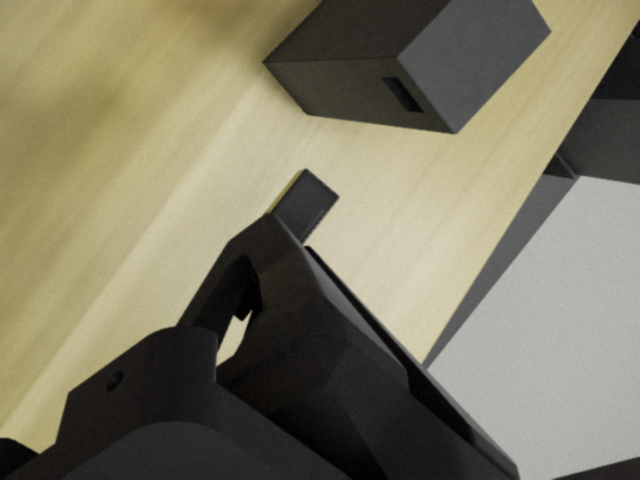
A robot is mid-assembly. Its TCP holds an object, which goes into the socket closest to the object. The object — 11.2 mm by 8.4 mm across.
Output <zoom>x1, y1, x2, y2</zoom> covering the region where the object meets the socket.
<zoom>210, 30, 440, 260</zoom>
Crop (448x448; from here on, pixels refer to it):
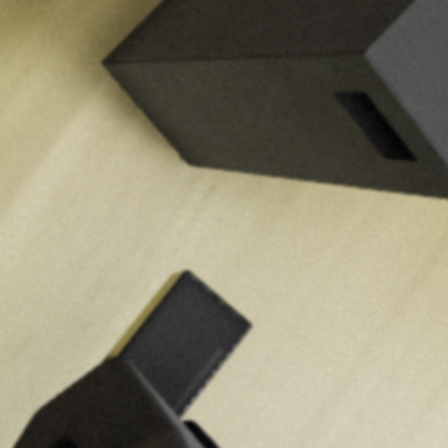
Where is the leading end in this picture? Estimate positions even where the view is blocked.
(213, 298)
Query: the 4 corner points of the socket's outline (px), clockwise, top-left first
(331, 91), (364, 91), (418, 161), (383, 158)
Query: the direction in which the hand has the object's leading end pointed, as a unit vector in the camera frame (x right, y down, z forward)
[0.61, -0.78, 0.14]
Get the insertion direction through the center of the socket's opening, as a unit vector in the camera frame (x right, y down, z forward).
[0.68, -0.72, 0.14]
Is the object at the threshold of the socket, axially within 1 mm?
no
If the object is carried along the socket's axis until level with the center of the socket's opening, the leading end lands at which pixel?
(371, 132)
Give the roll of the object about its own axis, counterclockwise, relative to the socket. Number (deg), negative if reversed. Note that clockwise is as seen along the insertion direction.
13
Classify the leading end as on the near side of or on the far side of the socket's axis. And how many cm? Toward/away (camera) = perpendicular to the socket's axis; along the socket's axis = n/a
0.3 cm to the far side
